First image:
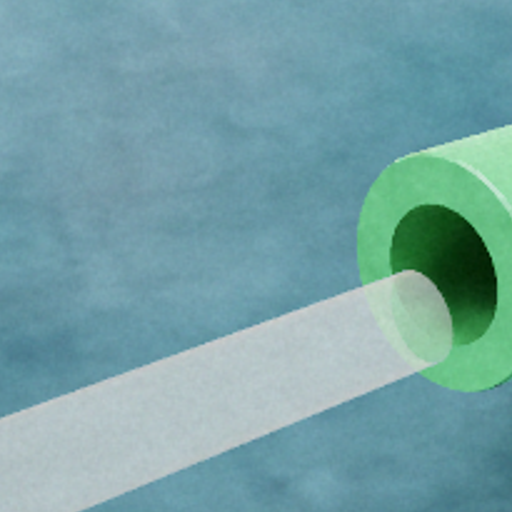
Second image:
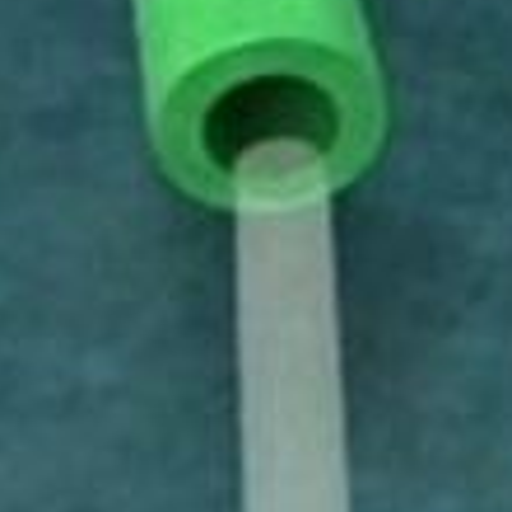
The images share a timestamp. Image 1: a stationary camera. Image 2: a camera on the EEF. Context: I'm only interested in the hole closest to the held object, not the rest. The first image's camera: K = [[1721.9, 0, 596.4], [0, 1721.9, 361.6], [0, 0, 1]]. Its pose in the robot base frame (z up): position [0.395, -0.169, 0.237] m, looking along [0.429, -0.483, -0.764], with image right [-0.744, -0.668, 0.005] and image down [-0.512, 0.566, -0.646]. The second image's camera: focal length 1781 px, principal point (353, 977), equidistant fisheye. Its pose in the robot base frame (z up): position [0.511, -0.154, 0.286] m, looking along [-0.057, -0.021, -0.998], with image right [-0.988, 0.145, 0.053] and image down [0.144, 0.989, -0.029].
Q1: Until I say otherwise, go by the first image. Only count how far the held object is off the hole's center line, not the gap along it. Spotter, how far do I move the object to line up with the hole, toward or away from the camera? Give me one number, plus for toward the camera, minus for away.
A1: +2.6 mm
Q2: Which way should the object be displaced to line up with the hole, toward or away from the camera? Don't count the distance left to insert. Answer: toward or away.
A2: toward
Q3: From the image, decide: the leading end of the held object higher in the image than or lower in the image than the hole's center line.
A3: Lower
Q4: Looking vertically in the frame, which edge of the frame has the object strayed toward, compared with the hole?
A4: The bottom edge
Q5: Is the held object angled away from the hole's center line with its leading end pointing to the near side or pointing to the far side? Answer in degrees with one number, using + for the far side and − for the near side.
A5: -8
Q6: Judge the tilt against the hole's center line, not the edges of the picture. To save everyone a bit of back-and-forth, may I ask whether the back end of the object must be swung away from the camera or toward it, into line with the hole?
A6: Toward
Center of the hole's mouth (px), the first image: (442, 275)
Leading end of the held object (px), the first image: (421, 317)
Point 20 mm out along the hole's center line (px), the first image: (310, 324)
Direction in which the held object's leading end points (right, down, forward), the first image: [0.71, -0.32, 0.62]
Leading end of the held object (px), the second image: (281, 170)
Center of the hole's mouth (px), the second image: (270, 128)
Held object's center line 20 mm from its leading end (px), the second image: (286, 299)
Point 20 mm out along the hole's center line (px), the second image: (293, 241)
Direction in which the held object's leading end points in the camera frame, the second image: [-0.05, -0.95, 0.29]
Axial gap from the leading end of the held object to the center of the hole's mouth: 3.0 mm
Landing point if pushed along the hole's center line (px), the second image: (277, 154)
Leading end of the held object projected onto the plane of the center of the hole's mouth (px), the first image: (439, 310)
